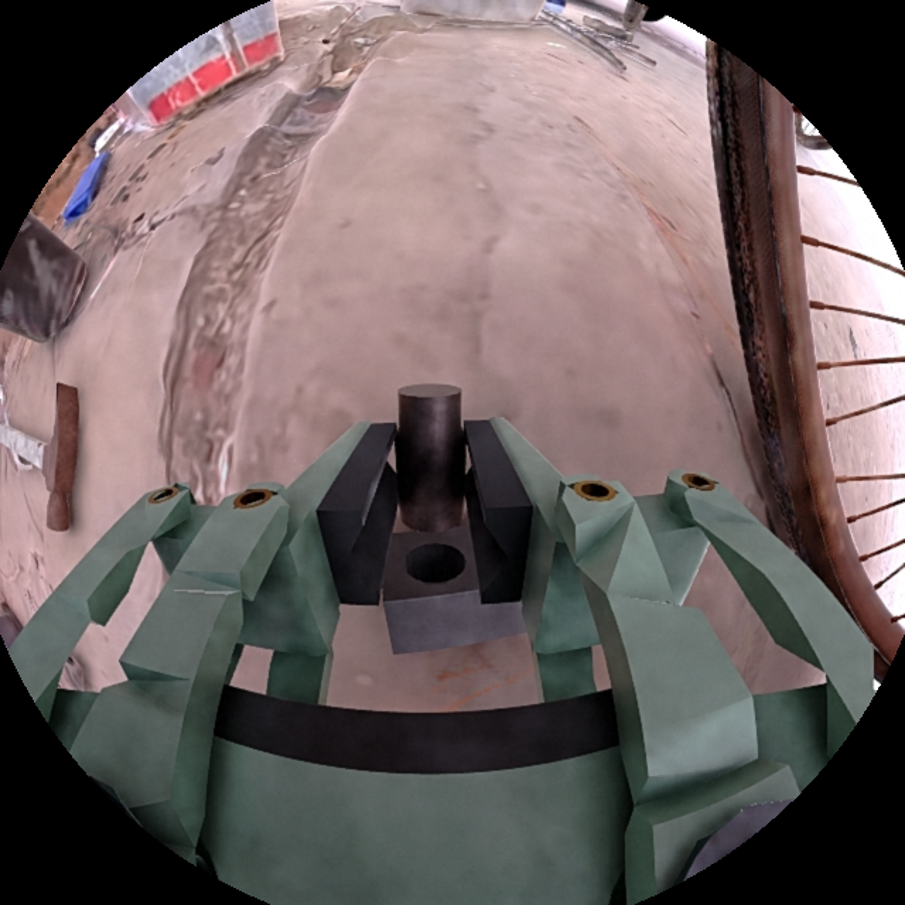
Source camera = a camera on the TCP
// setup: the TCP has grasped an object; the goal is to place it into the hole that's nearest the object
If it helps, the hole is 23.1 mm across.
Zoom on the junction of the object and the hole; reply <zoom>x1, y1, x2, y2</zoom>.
<zoom>190, 250, 610, 670</zoom>
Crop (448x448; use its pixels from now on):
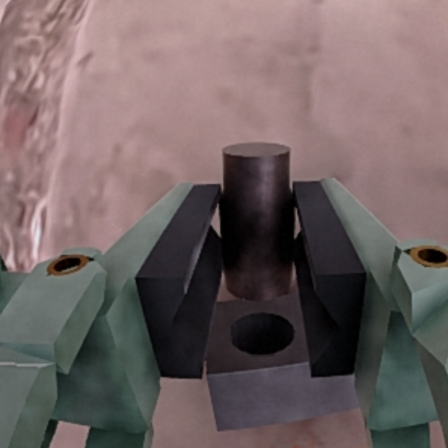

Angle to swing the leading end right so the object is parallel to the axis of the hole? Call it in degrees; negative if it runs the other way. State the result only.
0

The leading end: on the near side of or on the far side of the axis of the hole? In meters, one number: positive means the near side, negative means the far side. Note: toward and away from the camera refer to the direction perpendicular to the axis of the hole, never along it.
+0.010

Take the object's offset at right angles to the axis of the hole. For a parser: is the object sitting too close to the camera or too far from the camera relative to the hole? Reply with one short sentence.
It is too close to the camera.

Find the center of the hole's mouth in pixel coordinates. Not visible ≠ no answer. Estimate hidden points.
x=261, y=332

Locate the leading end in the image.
x=258, y=280

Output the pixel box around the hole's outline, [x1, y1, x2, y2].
[228, 312, 295, 355]

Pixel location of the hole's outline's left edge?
x=228, y=333

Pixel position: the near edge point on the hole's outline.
x=262, y=355

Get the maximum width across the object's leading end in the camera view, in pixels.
69 px

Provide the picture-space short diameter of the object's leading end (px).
38 px

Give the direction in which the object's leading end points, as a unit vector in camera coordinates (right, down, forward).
[-0.01, 0.92, 0.38]

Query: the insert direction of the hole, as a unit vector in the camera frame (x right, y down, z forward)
[0.00, 0.93, 0.36]

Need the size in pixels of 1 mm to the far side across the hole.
1.8

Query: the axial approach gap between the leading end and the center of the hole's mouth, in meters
0.027 m

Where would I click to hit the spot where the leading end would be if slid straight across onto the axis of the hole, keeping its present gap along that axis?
x=259, y=264

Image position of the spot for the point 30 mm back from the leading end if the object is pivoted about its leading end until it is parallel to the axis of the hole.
x=256, y=179

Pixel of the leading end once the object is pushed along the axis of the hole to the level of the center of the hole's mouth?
x=261, y=351

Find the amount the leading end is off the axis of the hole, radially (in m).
0.010 m
